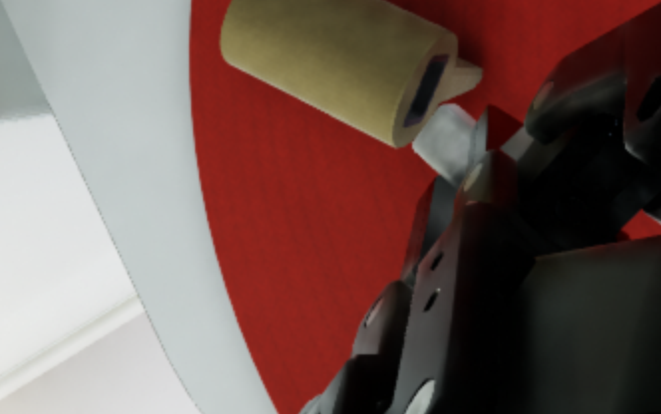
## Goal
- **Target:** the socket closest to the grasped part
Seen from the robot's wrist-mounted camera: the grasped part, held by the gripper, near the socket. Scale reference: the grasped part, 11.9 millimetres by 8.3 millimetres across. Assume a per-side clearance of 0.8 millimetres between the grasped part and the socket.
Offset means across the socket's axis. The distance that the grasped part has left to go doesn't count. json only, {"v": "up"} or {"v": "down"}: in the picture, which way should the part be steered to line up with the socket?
{"v": "up"}
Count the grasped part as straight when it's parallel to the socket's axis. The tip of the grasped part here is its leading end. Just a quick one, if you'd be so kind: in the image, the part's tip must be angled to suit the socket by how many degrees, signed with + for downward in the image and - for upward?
+14°
